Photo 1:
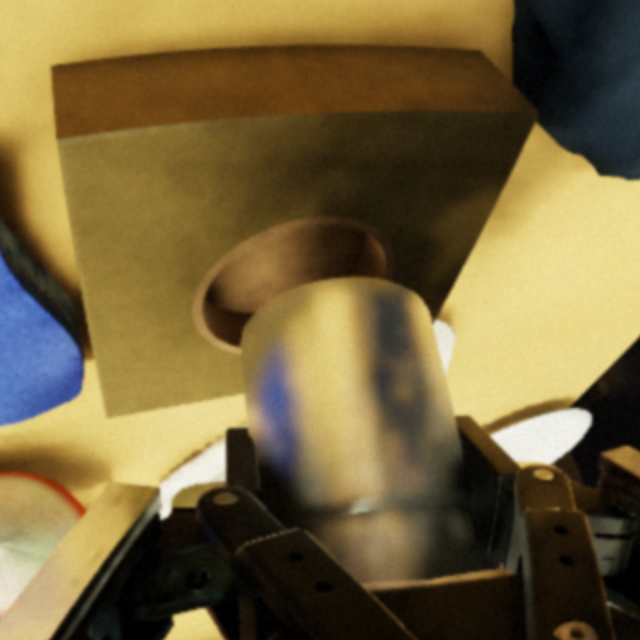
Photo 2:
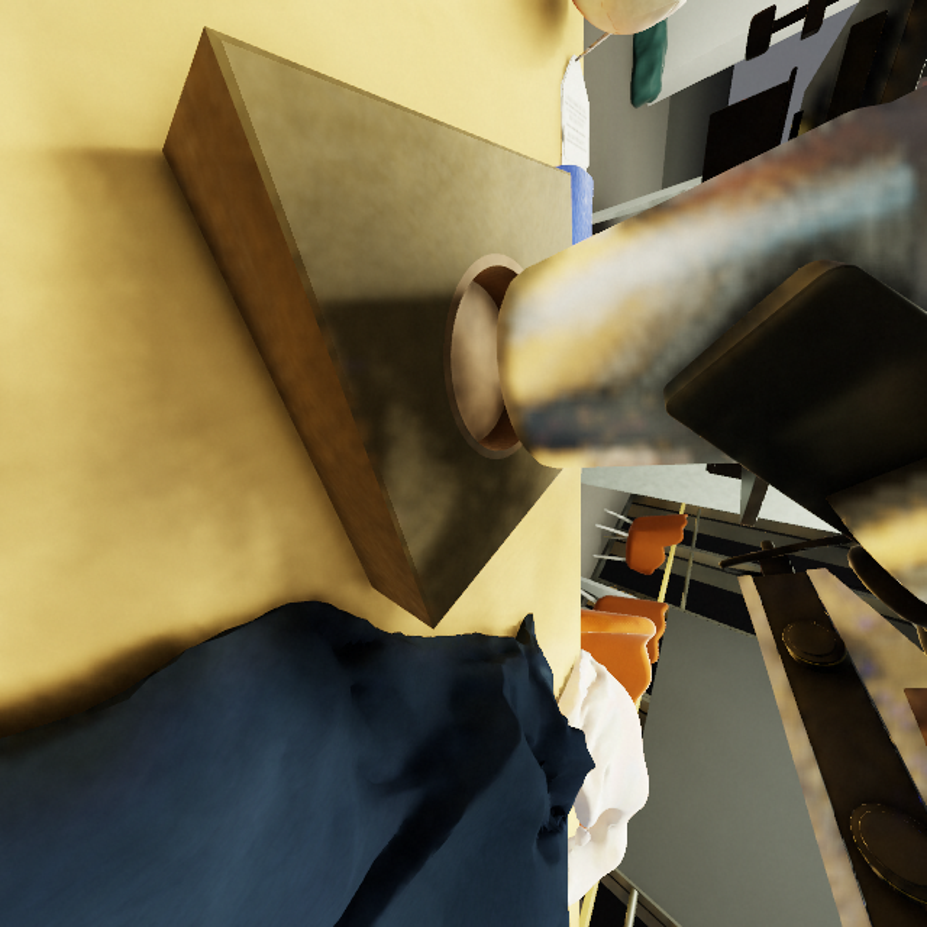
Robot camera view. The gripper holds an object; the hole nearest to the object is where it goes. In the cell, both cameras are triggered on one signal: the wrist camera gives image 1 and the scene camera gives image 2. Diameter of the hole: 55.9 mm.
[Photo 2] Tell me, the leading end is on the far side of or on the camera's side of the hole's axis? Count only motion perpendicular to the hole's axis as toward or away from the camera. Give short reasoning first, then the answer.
Photo 2: leading end at (533, 378), hole at (507, 365)
Photo 1: leading end at (333, 318), hole at (296, 293)
Let g be the gap along the axis, d the offset away from photo 2's camera, and s the offset downward in photo 2
s ≈ 3.9 mm
In photo 2 it looks 7.4 mm out along the axis: 0.86 g + 0.52 d - 0.01 s = 7.4
In photo 1 it looks 10.2 mm out along the axis: 0.82 g - 0.34 d - 0.46 s = 10.2
Solving: g = 12.2 mm, d = -5.9 mm
Answer: Camera's side
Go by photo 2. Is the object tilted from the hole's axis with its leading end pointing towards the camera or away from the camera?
Towards
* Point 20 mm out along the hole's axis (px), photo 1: (318, 349)
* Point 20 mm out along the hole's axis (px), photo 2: (568, 362)
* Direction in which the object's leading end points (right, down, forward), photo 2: [-0.82, 0.06, 0.58]
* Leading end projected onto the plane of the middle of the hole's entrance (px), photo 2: (497, 378)
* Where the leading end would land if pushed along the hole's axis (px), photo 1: (319, 285)
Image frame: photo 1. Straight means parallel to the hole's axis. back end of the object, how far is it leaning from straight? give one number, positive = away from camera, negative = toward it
+5°
